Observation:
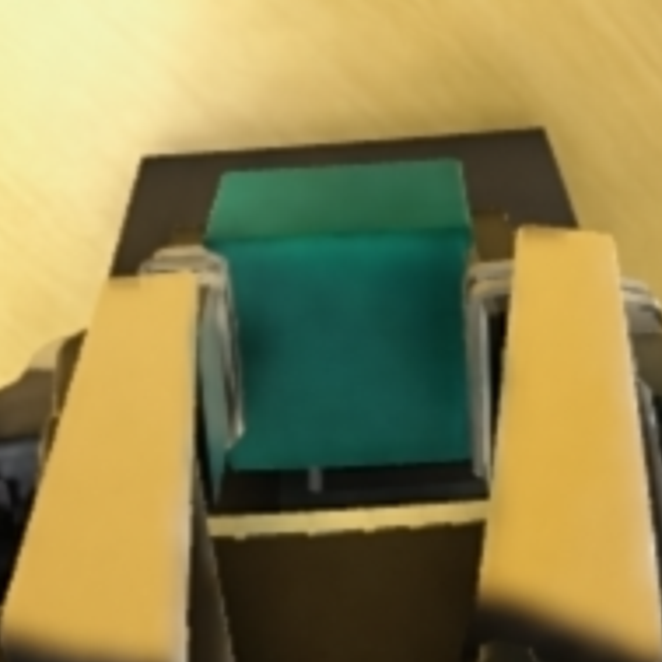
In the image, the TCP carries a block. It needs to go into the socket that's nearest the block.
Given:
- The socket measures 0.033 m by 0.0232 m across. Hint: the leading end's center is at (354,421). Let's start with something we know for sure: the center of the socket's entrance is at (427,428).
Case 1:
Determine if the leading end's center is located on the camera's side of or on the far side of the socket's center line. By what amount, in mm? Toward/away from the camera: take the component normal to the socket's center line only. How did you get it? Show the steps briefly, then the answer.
Leading end at (354,421), socket at (427,428)
Gap along the axis ≈ 3.9 mm
Pushed straight in, it lands at (356,442)
Its miss has a component of 9.2 px towards the camera
Scale that way ≈ 4.64 px/mm
Offset = 9.2 / 4.64 = 2.0 mm
So: Camera's side, 2.0 mm

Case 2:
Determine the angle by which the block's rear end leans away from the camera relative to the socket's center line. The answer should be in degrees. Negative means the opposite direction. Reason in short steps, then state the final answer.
If it were straight, the block would be seen about 50° from end-on
It's seen about 56° from end-on
Its rear end leans 56 - 50 = 6° away from the camera, so its leading end points towards the camera
So: 6

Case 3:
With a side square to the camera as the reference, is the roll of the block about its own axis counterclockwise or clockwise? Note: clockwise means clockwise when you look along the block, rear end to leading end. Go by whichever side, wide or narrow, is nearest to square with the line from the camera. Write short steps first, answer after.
Across its leading end, its midline runs from (238,425) to (471,414)
Square to the camera, that would run from (237,429) to (471,411)
So it's rolled about 3° clockwise
So: Clockwise

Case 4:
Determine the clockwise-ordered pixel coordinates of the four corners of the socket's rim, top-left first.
(311,385), (533,368), (556,473), (309,492)

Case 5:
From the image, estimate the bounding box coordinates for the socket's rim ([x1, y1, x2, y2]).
[309, 368, 556, 492]

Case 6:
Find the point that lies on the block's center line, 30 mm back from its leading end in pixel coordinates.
(339,225)

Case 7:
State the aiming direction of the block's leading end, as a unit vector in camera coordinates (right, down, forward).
[0.09, 0.96, 0.27]

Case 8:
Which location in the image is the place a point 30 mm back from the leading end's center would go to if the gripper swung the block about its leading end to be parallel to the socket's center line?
(339,238)

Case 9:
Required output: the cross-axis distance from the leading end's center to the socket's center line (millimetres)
10.3 mm
